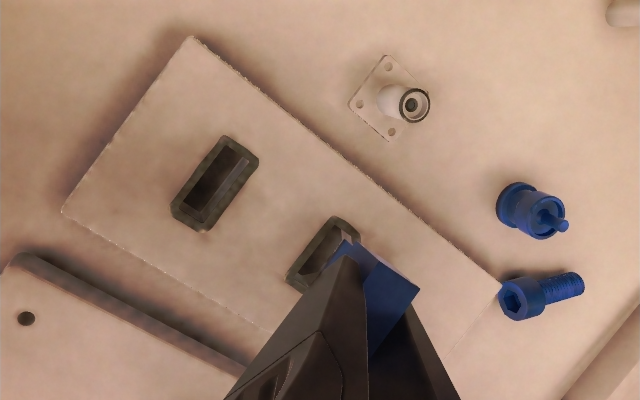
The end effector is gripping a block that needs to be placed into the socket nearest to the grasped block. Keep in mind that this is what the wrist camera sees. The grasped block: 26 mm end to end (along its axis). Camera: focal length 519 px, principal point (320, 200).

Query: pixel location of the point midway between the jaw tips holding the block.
(356, 285)
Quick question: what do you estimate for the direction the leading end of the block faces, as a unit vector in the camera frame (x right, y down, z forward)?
[-0.24, -0.19, 0.95]
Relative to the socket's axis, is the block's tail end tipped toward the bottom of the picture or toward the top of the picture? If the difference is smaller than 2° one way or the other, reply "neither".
Up
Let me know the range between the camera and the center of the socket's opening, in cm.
14.2 cm
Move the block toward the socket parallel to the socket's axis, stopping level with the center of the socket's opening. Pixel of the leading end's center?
(328, 262)
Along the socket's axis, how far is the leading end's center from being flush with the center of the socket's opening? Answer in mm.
8 mm
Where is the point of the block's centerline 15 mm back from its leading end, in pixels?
(355, 296)
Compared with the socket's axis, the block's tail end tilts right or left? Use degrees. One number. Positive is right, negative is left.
-2
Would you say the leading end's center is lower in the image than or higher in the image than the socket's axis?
Lower
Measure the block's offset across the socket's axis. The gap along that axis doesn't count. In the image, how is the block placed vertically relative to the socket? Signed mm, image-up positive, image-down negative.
-1 mm
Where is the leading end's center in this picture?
(337, 275)
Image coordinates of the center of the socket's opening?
(327, 260)
